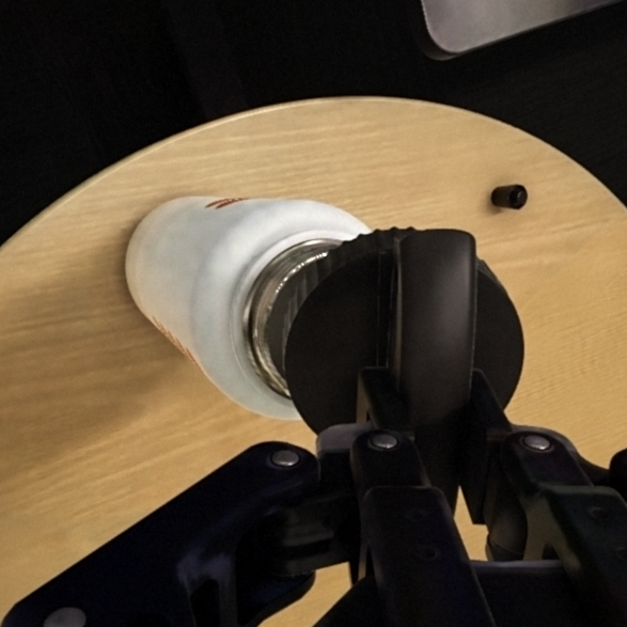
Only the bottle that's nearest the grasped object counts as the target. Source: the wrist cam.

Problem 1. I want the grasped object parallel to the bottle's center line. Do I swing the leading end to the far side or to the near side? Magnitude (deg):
near side, 15°
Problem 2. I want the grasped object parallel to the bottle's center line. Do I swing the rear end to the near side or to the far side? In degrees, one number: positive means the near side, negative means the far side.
-15
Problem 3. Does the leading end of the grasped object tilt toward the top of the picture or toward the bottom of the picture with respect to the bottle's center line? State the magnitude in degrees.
up, 19°
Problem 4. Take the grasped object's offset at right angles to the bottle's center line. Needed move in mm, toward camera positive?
-2.0 mm
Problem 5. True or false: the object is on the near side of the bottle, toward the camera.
True
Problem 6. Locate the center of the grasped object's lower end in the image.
[395, 337]
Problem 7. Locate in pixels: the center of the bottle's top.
[338, 330]
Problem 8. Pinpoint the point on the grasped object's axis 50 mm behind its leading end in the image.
[420, 415]
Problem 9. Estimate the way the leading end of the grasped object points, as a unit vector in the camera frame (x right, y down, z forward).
[-0.03, -0.45, 0.89]
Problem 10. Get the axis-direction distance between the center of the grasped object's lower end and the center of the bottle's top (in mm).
42.6 mm
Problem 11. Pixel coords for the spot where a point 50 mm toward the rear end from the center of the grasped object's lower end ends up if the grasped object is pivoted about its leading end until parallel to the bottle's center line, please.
[494, 374]
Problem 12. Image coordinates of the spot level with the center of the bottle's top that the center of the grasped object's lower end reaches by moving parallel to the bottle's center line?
[339, 315]
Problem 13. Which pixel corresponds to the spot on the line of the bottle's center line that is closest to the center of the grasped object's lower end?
[394, 354]
